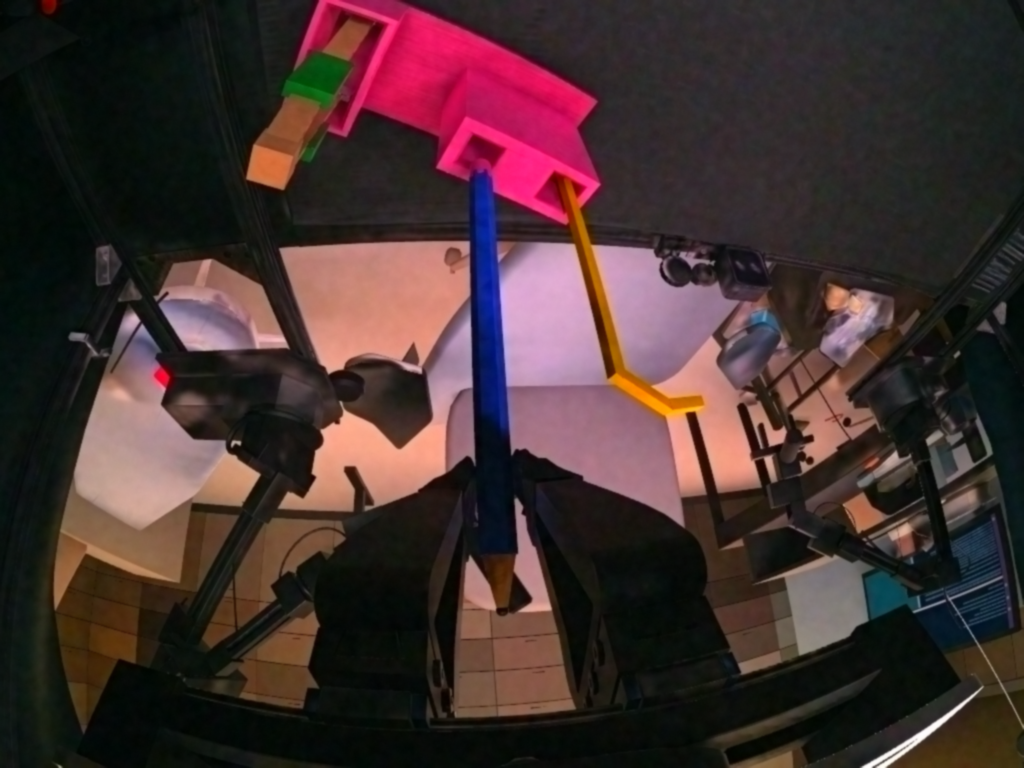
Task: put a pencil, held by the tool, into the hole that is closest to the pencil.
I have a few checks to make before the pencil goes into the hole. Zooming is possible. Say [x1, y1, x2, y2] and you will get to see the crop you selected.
[430, 120, 530, 220]
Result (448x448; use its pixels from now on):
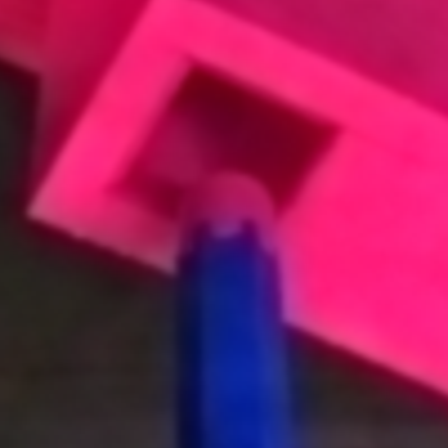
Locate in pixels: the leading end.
(225, 204)
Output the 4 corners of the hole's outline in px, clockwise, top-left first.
(186, 57), (340, 128), (255, 254), (105, 191)
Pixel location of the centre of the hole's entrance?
(221, 158)
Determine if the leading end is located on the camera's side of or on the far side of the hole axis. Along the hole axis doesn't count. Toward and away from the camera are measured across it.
far side
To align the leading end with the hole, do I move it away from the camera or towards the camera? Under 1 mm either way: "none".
towards
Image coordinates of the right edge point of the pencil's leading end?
(272, 202)
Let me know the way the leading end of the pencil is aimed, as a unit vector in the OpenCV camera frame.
[-0.07, -0.88, 0.48]
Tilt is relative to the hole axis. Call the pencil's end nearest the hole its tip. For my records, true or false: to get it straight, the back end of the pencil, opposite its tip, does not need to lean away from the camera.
True
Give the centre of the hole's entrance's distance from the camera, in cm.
24.7 cm
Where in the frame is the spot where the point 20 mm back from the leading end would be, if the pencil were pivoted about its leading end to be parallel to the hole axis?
(229, 296)
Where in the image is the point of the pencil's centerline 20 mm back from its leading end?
(229, 307)
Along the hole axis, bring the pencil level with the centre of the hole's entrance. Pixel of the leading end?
(224, 172)
